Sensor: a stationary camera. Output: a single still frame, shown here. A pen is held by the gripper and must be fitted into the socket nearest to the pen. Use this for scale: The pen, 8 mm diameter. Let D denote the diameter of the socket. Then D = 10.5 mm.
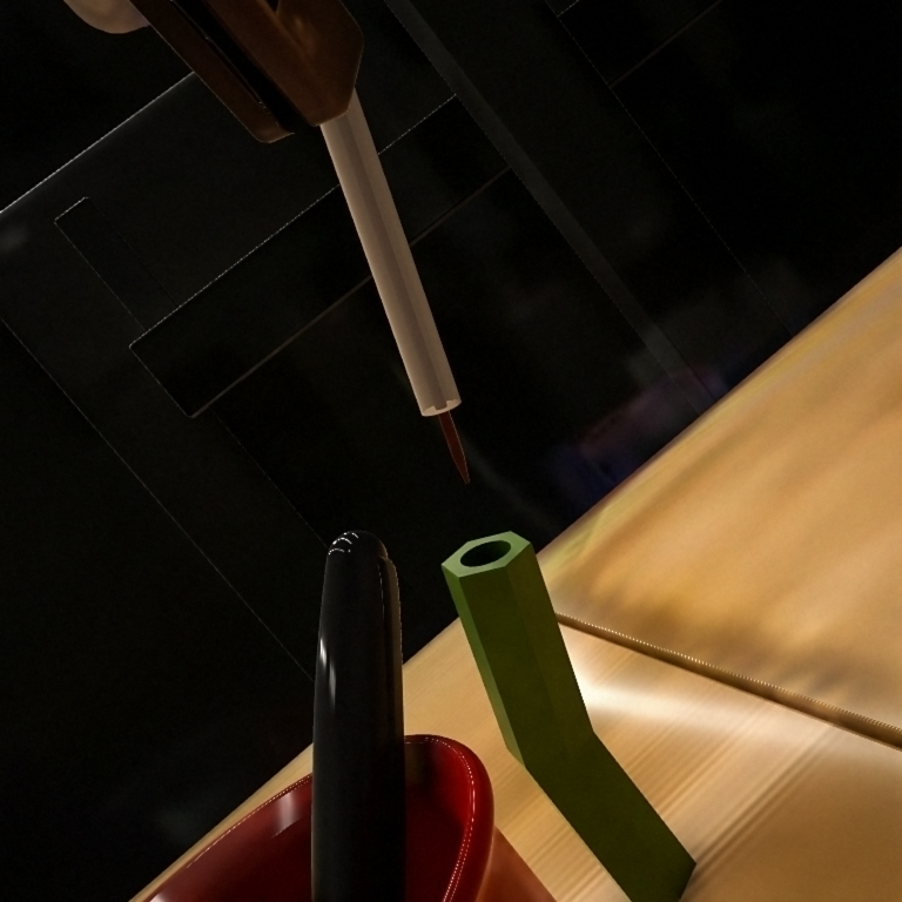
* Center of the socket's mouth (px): (485, 553)
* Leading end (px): (467, 482)
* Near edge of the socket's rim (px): (488, 563)
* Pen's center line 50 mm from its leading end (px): (382, 236)
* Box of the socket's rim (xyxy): [460, 540, 511, 566]
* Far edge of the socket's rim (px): (482, 543)
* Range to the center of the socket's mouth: 20.6 cm
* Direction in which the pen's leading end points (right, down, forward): [0.31, 0.91, 0.28]
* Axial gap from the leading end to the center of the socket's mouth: 14.1 mm
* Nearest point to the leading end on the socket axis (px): (463, 489)
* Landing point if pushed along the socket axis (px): (489, 545)

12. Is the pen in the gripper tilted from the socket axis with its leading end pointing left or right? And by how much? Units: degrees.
0°

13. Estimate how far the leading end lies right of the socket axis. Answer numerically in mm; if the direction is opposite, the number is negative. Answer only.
1.2

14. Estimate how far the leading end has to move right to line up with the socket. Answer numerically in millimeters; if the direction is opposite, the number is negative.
-1.2

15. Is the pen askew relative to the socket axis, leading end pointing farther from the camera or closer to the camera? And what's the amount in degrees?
Closer, 1°
